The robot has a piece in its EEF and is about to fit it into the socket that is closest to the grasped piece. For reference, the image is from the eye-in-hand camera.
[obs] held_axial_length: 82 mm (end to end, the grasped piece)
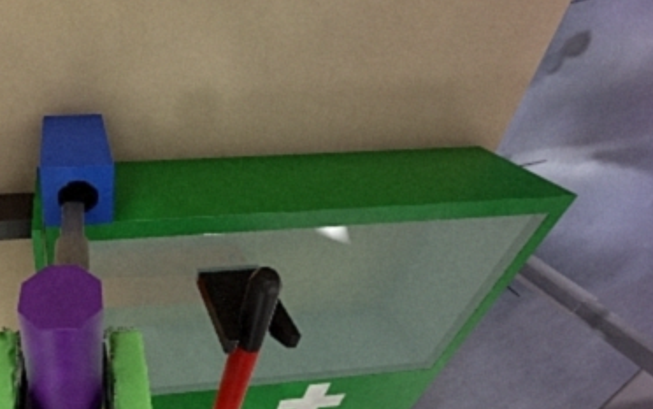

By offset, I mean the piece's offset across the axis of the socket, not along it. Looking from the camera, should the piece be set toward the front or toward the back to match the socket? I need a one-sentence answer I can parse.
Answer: It should be set toward the front.
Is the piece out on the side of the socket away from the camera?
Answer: Yes
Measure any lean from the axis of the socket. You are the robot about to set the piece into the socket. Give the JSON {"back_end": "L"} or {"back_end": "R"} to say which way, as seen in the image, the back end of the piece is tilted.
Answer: {"back_end": "L"}
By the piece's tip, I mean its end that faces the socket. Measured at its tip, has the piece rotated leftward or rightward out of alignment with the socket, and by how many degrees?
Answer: Rightward, 3°
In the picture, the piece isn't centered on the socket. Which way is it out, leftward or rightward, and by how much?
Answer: Leftward, 2.0 mm
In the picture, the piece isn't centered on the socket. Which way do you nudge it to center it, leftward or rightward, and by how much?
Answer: Rightward, 2.0 mm
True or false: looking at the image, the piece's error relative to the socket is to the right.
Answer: False
